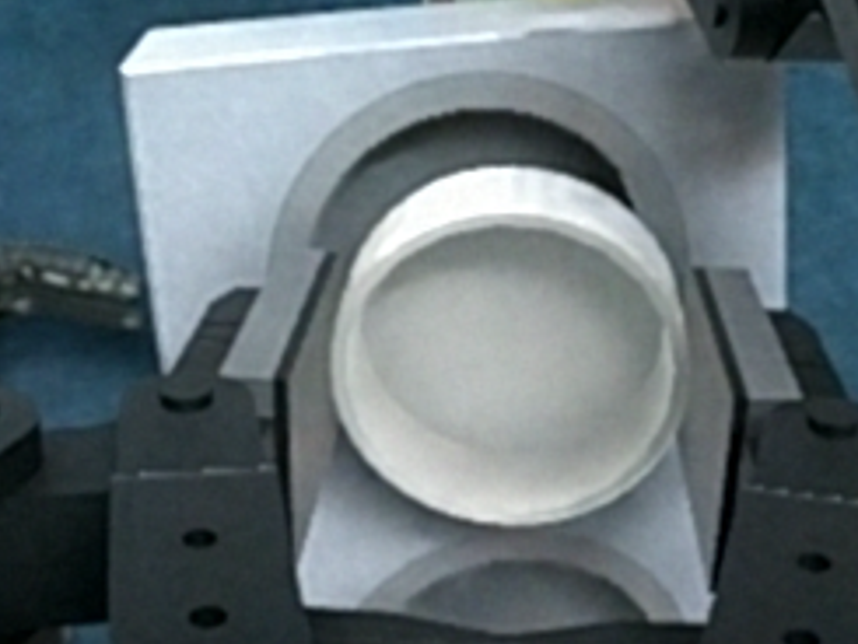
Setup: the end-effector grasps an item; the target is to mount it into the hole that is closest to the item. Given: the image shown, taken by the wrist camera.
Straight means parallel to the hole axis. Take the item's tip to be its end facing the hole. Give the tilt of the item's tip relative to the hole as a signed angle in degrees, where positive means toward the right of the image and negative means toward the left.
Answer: +10.2°
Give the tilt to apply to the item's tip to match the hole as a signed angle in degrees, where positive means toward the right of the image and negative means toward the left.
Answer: -10.2°
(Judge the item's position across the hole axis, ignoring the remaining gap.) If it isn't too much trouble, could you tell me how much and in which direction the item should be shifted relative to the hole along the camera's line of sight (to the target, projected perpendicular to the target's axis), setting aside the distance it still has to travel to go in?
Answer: 3.7 mm toward the camera
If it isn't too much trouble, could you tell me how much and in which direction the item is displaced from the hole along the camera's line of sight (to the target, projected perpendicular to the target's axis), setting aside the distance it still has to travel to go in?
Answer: 3.7 mm away from the camera
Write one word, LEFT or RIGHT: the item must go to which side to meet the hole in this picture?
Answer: LEFT
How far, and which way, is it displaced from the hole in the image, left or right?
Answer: 2.0 mm right
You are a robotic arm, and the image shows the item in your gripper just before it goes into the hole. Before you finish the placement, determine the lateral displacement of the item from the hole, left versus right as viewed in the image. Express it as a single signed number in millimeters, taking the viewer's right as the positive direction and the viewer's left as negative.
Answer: +2.0 mm
